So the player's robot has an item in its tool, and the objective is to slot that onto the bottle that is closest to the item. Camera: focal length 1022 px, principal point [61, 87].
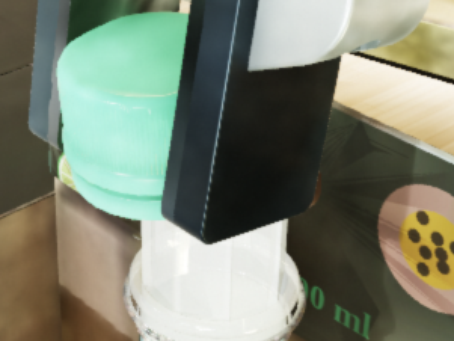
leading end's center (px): [161, 165]
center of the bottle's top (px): [214, 197]
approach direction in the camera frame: [0.05, 0.88, 0.46]
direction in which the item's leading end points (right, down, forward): [0.12, 0.86, 0.50]
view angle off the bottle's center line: 56 deg

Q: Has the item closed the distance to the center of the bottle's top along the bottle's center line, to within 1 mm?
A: no
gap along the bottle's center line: 5.3 mm
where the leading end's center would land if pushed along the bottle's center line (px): [161, 196]
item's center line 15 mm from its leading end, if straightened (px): [160, 69]

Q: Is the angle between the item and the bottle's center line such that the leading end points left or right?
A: right

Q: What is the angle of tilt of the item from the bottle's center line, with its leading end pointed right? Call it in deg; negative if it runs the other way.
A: 4

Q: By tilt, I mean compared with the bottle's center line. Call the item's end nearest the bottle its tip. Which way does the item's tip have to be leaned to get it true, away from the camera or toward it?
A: Toward

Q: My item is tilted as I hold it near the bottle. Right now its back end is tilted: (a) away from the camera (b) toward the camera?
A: b
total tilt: 5 deg
